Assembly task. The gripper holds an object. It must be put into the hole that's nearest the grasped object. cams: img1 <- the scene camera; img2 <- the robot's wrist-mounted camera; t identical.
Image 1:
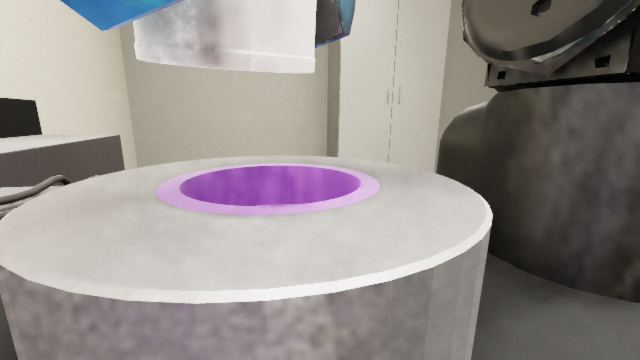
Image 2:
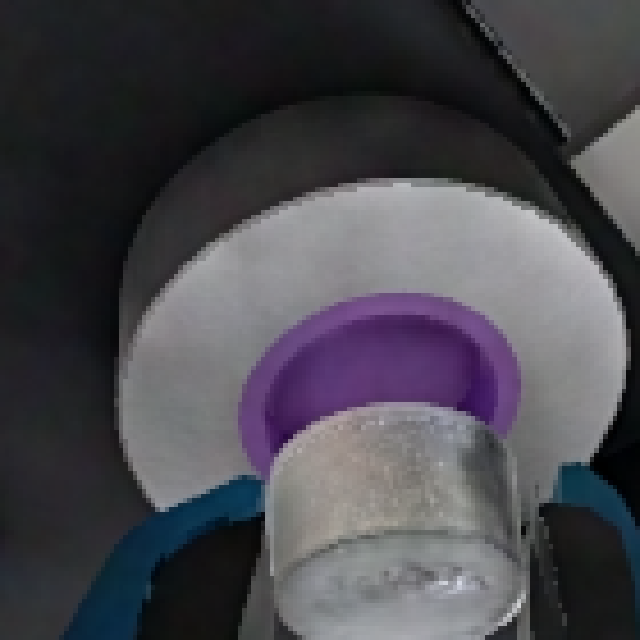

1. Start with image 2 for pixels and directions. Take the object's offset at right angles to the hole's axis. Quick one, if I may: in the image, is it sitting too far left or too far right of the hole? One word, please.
left

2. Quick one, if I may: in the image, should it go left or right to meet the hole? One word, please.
right

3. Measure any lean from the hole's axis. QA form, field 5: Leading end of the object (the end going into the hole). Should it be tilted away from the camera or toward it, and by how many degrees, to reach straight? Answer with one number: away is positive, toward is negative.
7°

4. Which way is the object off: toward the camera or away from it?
Toward the camera, 10 mm.

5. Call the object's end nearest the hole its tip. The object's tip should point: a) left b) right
a
